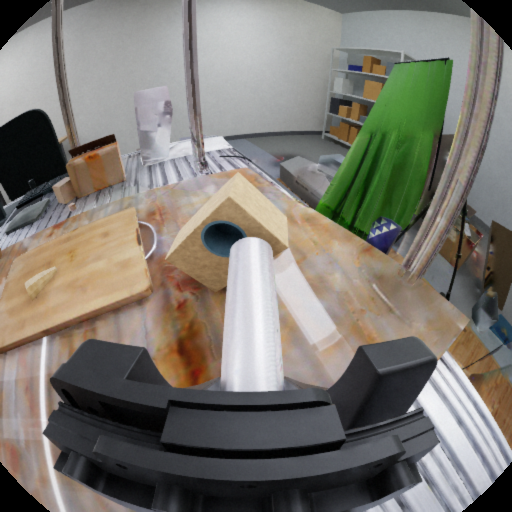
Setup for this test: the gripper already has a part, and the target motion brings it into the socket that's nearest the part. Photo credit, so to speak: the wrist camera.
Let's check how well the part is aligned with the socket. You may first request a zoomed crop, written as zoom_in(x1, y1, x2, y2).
zoom_in(80, 130, 360, 410)
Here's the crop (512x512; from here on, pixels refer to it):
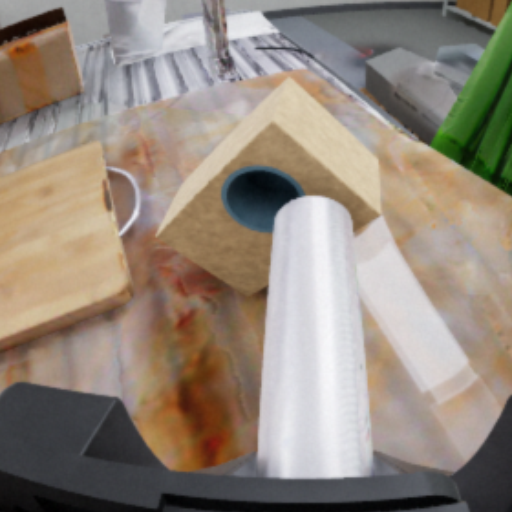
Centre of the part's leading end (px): x=313, y=224
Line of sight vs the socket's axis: 41.7°
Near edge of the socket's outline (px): x=268, y=171
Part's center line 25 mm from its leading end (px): x=313, y=260
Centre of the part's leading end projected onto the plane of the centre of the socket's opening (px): x=315, y=209
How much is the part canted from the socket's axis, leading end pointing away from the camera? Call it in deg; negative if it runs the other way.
0.0
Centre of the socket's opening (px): x=263, y=201
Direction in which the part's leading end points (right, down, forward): [-0.02, -0.71, 0.71]
